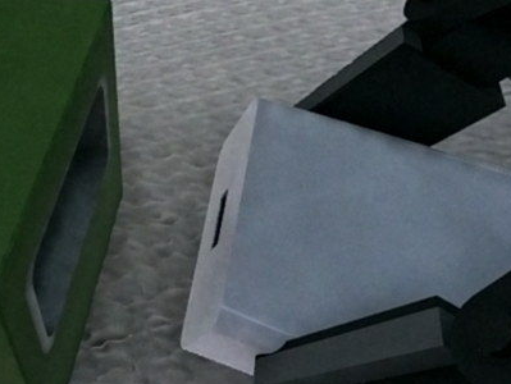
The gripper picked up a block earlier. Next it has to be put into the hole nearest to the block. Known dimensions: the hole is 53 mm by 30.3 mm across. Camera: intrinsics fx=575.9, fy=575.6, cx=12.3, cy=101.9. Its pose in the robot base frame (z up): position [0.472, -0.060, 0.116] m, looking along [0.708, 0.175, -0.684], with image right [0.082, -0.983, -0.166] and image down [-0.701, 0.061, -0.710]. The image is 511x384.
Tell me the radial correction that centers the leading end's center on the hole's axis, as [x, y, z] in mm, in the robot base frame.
[-0.6, 0.2, -4.1]

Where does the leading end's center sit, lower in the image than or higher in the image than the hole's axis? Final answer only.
Higher

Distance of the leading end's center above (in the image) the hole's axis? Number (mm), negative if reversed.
2.8

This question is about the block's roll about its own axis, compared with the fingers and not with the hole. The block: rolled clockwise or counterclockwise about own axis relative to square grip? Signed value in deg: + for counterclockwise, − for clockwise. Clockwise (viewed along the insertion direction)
10

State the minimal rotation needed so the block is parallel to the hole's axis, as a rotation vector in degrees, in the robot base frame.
[-13, 4, 0]

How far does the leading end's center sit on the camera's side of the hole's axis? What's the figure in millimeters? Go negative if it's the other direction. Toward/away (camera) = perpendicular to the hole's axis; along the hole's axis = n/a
3.1

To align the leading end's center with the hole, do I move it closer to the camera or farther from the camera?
Farther

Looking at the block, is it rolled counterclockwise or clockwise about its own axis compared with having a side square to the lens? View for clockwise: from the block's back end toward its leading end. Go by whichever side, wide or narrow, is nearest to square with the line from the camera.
Clockwise

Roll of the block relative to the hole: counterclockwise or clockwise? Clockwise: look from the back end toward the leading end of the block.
Counterclockwise

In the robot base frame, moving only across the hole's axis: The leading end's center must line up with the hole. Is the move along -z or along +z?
-z

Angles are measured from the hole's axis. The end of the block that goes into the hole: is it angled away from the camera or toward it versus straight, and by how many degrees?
Toward the camera, 12°

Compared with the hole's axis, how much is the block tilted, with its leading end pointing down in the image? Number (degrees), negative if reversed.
-8

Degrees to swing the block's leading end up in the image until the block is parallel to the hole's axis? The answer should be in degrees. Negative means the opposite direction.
-8
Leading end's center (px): (219, 219)
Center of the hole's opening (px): (77, 204)
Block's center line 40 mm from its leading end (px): (430, 290)
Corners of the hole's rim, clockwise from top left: (102, 77), (109, 159), (49, 345), (29, 273)
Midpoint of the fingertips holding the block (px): (317, 254)
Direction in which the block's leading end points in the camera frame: [-0.94, -0.30, 0.19]
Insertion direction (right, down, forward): [-0.92, -0.13, 0.36]
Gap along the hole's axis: 30.1 mm
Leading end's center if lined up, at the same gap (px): (217, 232)
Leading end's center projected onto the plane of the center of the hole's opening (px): (76, 191)
